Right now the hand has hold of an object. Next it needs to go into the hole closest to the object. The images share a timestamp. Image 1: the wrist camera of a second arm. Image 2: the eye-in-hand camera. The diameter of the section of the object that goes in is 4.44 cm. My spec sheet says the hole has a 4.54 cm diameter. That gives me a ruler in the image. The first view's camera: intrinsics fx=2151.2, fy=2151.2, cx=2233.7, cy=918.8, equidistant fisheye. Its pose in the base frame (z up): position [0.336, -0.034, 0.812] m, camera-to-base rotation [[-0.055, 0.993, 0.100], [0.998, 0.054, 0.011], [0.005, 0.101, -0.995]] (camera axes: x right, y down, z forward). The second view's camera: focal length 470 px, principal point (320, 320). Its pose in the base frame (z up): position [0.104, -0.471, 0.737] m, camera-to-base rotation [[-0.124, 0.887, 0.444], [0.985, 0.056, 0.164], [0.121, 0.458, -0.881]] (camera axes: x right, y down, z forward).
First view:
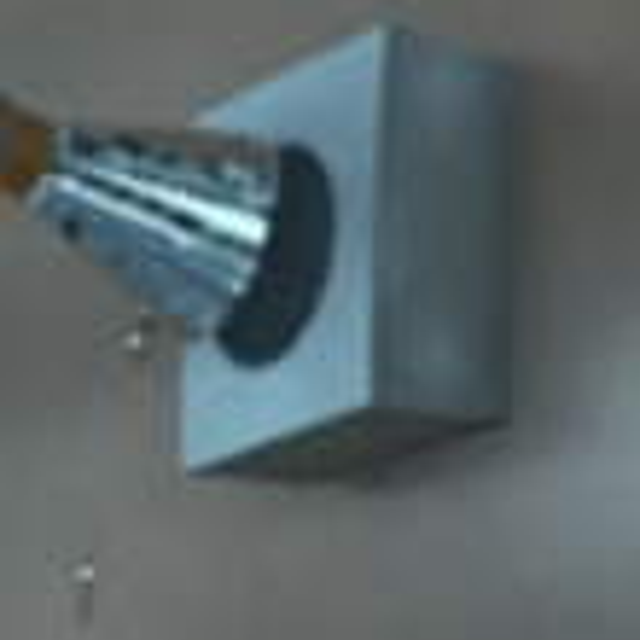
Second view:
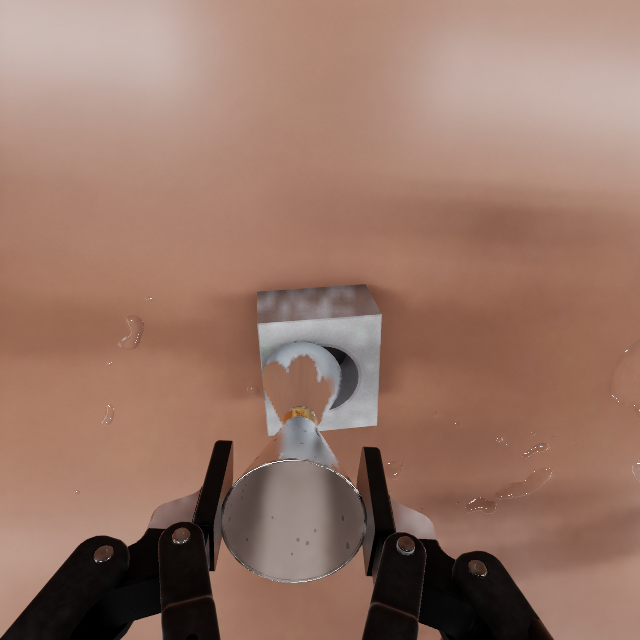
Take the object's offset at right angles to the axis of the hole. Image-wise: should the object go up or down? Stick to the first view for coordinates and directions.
Down

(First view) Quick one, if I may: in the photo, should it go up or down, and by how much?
Down, 1.9 mm

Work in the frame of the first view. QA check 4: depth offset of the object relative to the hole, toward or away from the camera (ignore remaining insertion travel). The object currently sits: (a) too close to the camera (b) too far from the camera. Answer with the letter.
b

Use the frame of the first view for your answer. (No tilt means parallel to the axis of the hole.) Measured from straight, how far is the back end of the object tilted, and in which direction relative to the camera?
10°, away from the camera

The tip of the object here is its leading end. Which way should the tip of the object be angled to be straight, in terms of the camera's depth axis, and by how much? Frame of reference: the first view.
Away from the camera, 10°

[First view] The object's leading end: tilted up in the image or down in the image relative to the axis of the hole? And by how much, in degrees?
down, 9°
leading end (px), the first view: (221, 237)
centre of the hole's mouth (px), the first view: (269, 256)
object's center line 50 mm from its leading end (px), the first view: (35, 161)
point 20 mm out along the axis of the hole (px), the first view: (199, 243)
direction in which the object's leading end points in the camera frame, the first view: [0.12, 0.09, 0.99]
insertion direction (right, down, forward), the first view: [-0.01, -0.10, 0.99]
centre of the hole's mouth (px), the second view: (319, 380)
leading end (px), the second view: (302, 379)
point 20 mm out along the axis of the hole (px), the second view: (324, 401)
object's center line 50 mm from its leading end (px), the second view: (299, 423)
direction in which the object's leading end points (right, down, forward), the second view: [-0.01, -0.28, 0.96]
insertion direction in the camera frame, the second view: [-0.12, -0.46, 0.88]
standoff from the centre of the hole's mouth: 6.2 mm
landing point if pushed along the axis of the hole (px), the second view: (301, 373)
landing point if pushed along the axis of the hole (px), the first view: (242, 241)
